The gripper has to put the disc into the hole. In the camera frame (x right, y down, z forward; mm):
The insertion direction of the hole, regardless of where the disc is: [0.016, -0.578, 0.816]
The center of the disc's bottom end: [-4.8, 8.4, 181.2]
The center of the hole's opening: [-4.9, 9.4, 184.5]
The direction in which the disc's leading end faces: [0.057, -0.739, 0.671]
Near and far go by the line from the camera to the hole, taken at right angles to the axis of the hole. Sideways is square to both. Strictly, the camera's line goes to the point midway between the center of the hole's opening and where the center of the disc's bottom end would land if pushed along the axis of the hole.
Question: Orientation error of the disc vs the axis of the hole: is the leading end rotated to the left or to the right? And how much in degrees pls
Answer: 2° right

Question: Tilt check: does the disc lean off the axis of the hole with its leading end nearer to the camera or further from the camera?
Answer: nearer

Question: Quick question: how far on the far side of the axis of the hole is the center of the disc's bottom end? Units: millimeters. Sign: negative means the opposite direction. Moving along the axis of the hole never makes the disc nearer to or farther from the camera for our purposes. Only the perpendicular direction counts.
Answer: -2.7
